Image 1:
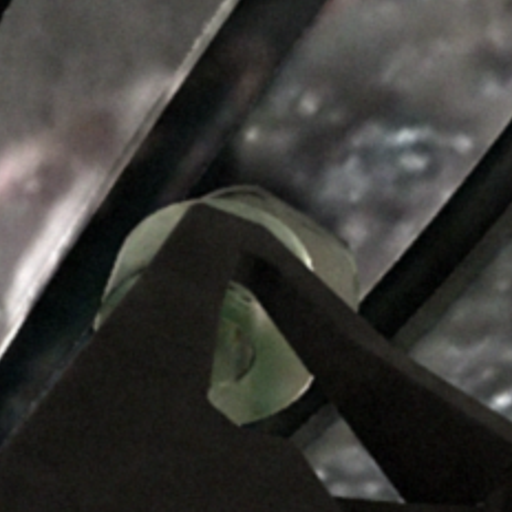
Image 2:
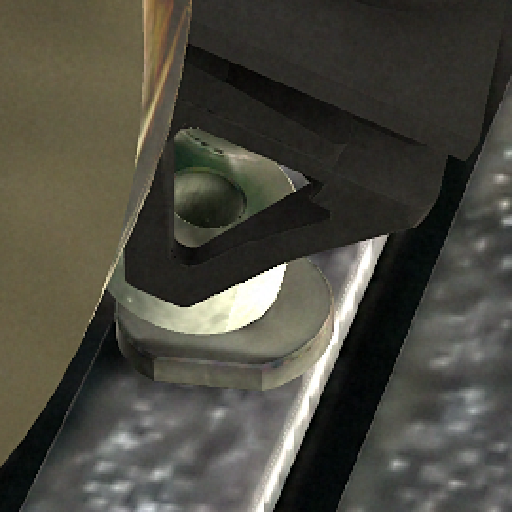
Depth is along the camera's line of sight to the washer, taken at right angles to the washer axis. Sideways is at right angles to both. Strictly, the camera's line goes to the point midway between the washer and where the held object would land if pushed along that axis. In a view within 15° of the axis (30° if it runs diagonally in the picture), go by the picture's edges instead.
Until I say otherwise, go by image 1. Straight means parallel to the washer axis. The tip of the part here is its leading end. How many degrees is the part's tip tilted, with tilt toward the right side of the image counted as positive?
-14°
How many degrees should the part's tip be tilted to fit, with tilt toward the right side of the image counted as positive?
14°
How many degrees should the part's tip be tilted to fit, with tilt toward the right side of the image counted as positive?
14°
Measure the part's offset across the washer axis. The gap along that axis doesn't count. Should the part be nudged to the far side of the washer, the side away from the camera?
Yes
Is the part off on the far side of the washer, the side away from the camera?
No
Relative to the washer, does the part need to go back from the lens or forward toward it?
Back from the lens, 2.0 mm.
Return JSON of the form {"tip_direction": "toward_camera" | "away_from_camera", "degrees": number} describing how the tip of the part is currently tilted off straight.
{"tip_direction": "toward_camera", "degrees": 8}
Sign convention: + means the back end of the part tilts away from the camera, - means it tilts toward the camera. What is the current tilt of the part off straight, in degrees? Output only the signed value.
+8
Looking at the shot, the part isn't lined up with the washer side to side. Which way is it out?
Left
